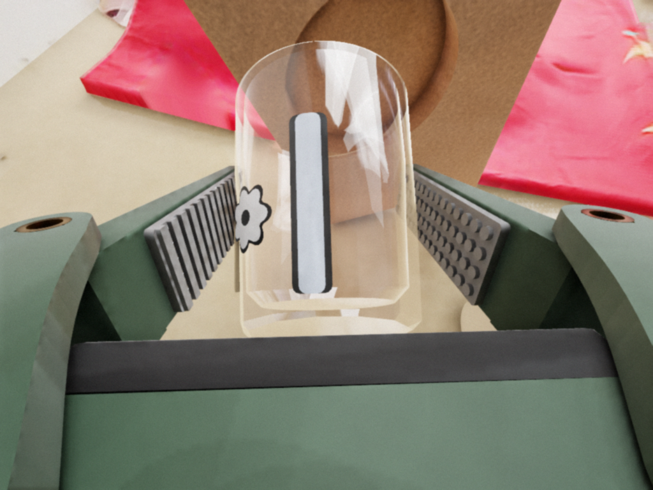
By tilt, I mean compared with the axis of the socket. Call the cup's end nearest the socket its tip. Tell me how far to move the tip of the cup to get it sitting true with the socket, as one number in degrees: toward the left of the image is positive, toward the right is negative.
9°
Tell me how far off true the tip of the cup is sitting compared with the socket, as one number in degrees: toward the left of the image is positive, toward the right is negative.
-9°
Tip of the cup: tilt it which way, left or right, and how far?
9° to the left
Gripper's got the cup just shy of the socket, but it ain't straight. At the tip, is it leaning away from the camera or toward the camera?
Toward
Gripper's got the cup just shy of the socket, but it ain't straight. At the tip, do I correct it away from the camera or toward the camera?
Away
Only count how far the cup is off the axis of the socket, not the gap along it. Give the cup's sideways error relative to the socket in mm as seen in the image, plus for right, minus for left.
-22 mm
